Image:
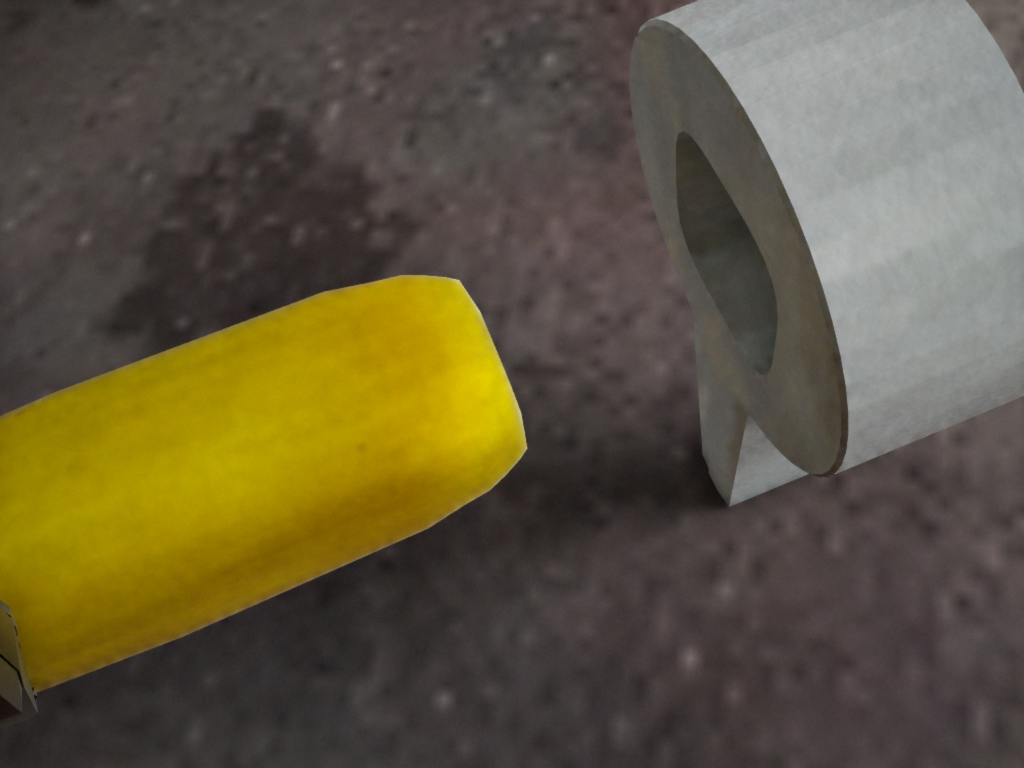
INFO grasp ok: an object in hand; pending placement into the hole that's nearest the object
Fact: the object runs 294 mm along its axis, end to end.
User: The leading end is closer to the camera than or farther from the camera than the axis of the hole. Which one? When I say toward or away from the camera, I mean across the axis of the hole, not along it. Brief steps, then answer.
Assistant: Leading end at [500, 362], hole at [722, 257]
Gap along the axis ≈ 34.9 mm
Pushed straight in, it lands at [735, 266]
Its miss has a component of 8.0 px closer to the camera
Scale that way ≈ 1.85 px/mm
Offset = 8.0 / 1.85 = 4.3 mm
Final answer: closer
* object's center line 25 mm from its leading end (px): [330, 431]
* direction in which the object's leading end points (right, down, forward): [0.93, -0.38, 0.02]
